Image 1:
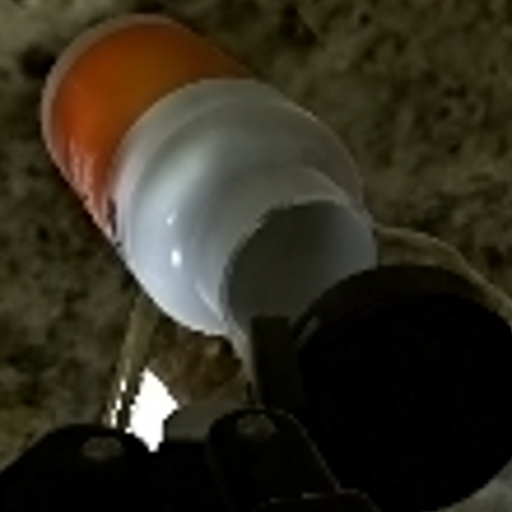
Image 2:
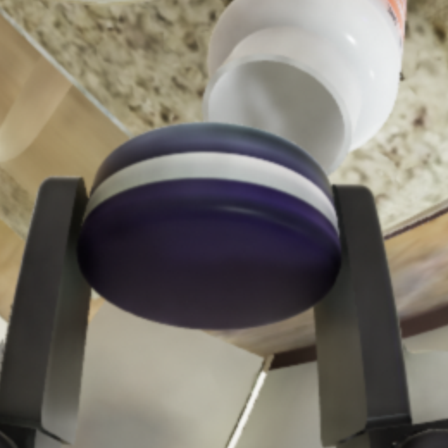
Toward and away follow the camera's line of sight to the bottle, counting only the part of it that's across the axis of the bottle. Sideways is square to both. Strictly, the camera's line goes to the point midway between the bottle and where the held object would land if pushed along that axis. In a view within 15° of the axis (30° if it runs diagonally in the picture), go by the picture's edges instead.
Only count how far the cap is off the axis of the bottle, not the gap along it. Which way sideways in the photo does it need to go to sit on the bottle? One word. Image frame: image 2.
right
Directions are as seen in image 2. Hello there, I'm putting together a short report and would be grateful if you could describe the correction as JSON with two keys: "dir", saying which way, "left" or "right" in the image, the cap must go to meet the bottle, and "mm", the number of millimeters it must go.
{"dir": "right", "mm": 2.9}
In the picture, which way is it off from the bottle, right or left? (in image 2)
left
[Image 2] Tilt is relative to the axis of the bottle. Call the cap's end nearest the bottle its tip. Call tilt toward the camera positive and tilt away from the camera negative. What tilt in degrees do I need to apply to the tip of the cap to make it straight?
-2°
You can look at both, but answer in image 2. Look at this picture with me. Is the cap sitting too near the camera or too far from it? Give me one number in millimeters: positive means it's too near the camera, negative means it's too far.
+2.3 mm
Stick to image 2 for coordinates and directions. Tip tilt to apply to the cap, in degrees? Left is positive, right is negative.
-22°
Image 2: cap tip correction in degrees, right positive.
22
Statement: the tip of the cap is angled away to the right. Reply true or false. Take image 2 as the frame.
false
